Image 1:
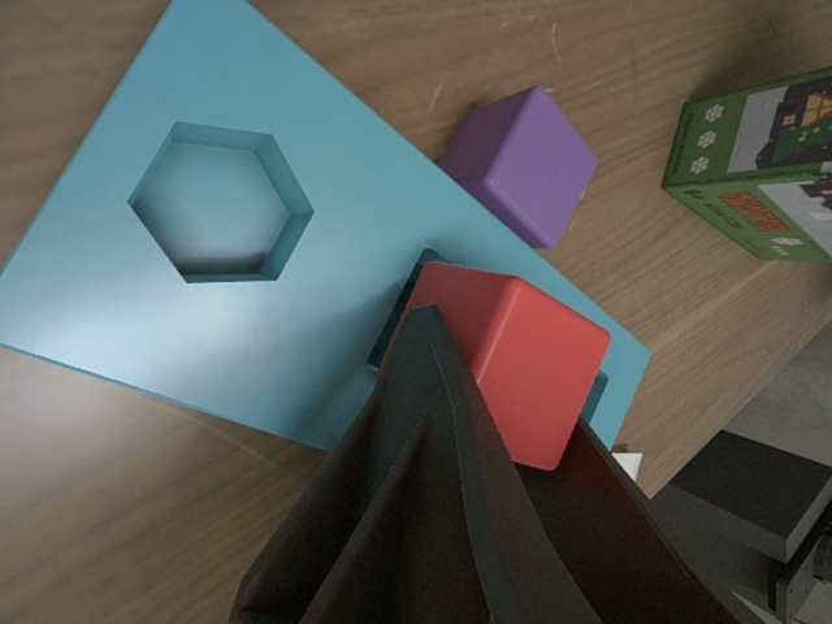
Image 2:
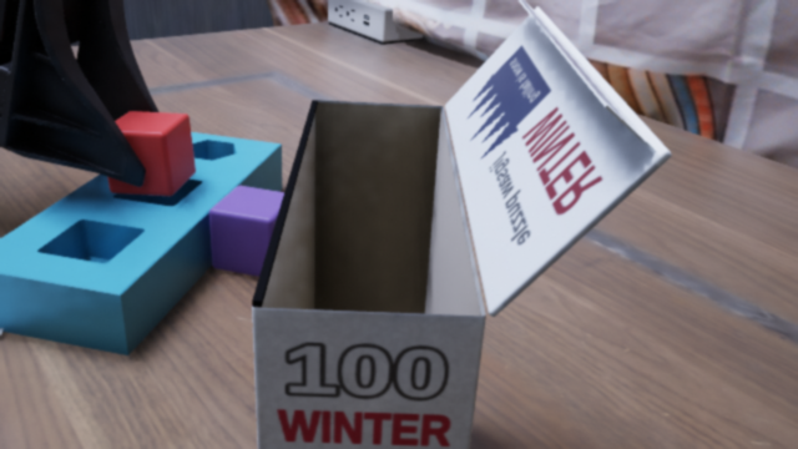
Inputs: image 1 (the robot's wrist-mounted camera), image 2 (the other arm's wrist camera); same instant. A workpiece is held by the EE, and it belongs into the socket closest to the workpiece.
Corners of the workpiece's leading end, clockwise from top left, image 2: (109, 194), (138, 170), (197, 173), (172, 197)
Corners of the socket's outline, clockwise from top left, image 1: (425, 244), (508, 304), (458, 410), (363, 365)
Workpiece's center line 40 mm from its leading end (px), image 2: (145, 123)
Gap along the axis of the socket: 3.8 mm
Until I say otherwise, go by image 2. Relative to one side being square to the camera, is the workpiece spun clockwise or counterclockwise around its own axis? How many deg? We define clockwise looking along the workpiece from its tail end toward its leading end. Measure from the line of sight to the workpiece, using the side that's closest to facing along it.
Clockwise, 27°
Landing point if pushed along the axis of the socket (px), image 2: (155, 188)
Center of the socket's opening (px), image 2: (159, 189)
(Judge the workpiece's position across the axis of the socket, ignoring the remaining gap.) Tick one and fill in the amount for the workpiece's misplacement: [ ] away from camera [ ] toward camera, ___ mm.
Away from camera, 0.9 mm
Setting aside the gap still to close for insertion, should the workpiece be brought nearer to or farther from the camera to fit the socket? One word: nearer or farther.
nearer
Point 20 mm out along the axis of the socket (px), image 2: (156, 160)
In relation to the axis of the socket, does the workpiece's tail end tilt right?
No
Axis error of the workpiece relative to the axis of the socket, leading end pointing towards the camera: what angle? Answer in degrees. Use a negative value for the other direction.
2
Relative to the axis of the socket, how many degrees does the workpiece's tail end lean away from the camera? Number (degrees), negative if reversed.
2
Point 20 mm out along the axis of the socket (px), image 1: (481, 345)
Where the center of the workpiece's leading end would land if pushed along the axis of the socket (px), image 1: (440, 339)
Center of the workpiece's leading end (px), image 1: (447, 341)
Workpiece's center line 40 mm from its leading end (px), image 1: (536, 382)
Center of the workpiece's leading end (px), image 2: (154, 183)
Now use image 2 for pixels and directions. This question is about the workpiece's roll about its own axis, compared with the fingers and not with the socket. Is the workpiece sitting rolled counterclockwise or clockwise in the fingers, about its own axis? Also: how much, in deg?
Counterclockwise, 2°
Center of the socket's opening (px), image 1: (443, 332)
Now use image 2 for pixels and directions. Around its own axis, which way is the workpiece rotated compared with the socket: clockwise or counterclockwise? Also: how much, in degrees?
Counterclockwise, 5°
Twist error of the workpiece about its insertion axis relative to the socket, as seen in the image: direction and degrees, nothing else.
counterclockwise 5°
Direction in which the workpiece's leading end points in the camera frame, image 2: [0.00, 0.90, 0.43]
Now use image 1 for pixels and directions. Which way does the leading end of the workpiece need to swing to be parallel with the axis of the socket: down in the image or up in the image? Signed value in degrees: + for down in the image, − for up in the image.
3
